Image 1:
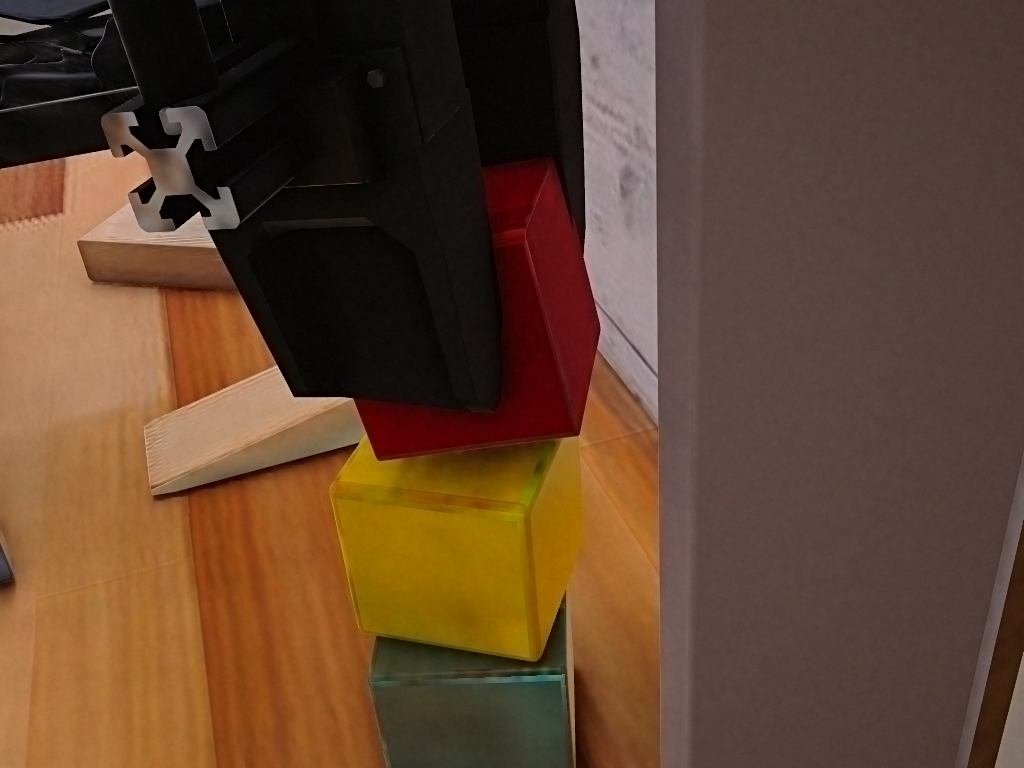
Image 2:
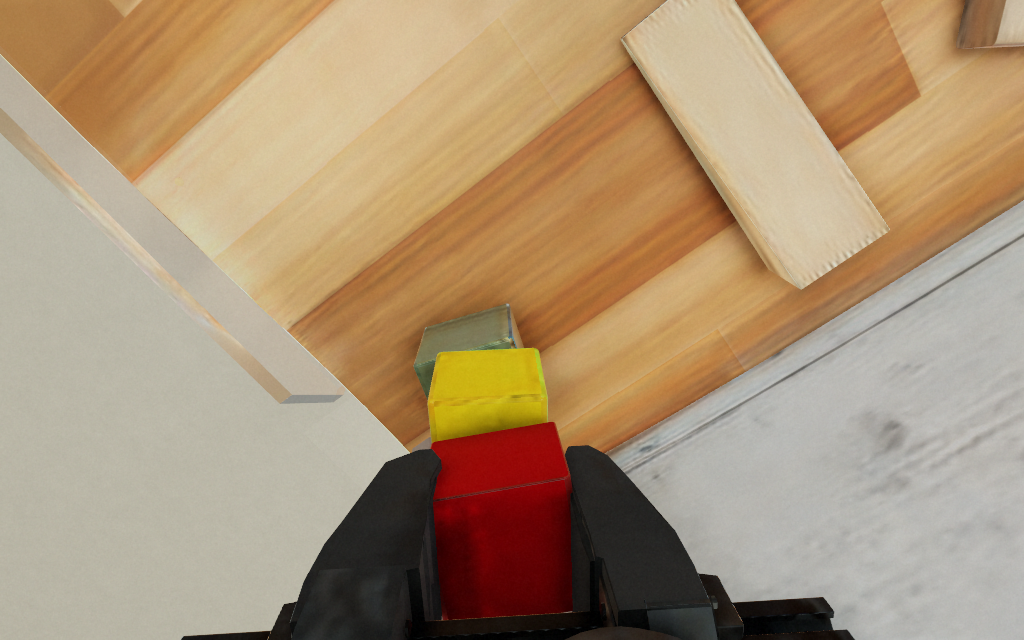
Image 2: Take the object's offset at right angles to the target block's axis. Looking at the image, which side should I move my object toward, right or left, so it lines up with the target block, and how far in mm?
Left, 3.0 mm
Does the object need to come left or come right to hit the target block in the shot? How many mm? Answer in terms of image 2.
Left, 3.0 mm
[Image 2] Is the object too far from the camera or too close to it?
Too far from the camera, by 5.4 mm.
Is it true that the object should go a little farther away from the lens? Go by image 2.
No
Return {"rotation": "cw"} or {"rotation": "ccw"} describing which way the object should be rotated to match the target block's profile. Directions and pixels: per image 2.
{"rotation": "cw"}
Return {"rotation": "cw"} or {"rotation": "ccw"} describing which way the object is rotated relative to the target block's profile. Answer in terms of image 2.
{"rotation": "ccw"}
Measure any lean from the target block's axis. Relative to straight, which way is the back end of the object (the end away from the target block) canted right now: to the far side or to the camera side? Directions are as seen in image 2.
Camera side
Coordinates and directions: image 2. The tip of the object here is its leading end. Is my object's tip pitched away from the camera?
Yes.
